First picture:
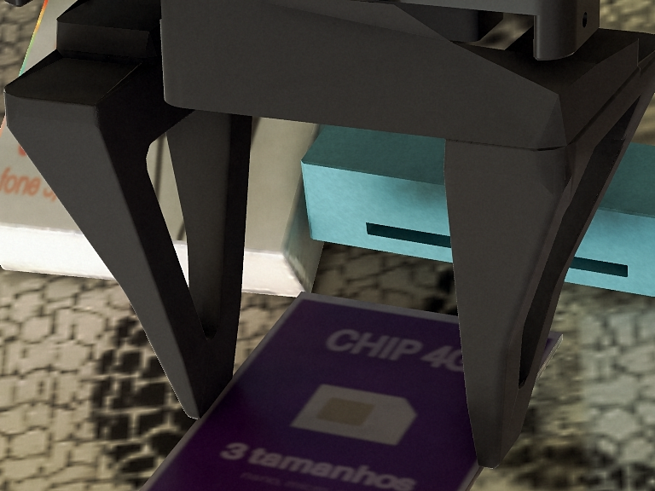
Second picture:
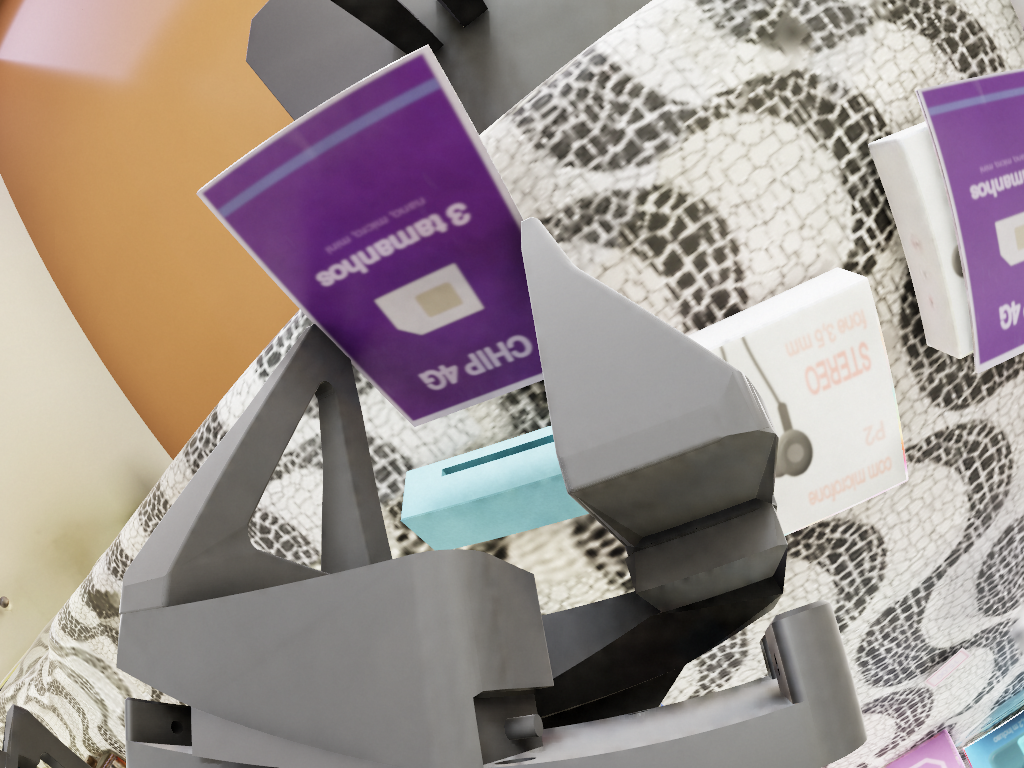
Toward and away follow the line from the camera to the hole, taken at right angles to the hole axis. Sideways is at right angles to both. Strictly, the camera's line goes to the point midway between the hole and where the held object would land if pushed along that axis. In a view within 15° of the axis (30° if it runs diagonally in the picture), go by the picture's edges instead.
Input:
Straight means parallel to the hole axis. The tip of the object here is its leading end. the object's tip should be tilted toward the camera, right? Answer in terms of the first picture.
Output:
yes

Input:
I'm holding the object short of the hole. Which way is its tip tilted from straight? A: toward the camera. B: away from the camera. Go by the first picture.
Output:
B

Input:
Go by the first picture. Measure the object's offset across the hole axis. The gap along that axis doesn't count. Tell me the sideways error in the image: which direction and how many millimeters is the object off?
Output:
Left, 4.6 mm

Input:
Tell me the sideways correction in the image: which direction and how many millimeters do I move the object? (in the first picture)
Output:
Right, 4.6 mm

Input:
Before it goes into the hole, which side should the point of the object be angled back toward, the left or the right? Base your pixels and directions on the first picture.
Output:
It should be angled back toward the left.
